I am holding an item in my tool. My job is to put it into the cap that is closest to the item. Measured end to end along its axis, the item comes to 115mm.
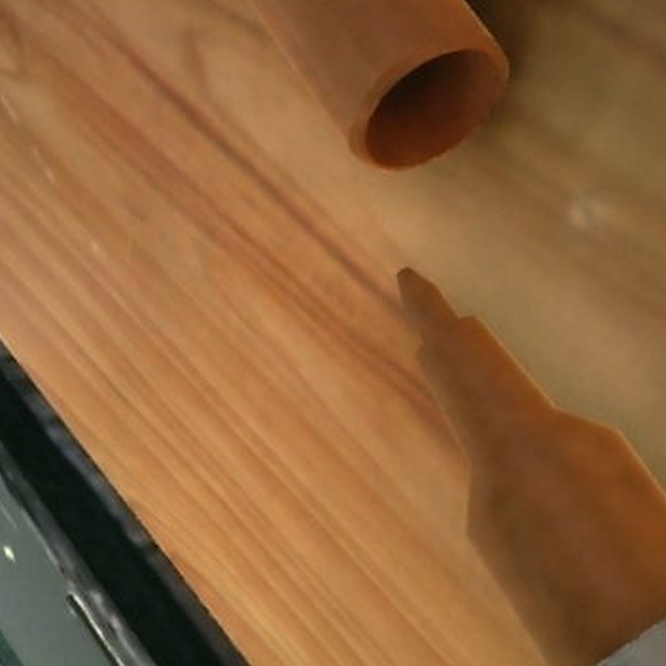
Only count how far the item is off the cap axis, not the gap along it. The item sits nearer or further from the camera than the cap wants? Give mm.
Nearer, 5.6 mm.

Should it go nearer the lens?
No

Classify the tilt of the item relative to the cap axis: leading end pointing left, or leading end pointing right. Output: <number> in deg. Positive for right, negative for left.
0

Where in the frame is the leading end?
(403, 272)

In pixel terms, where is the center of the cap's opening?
(434, 111)

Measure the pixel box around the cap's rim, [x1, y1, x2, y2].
[364, 48, 501, 167]

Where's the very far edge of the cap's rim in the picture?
(453, 146)

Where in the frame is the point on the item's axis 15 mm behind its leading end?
(544, 482)

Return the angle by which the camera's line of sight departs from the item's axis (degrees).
65

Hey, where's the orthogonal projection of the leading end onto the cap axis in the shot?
(522, 231)

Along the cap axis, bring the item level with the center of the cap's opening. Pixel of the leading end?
(311, 137)

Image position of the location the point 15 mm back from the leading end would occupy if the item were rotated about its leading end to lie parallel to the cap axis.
(545, 482)
